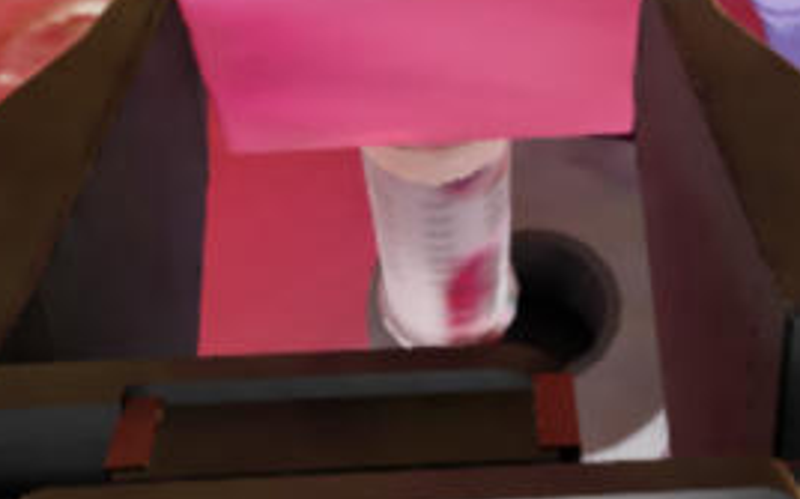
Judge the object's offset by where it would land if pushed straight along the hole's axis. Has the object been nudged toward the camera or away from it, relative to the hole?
Away from it

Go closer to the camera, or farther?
Closer.

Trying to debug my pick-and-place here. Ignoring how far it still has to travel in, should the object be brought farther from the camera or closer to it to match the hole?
Closer

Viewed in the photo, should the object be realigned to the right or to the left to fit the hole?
Right
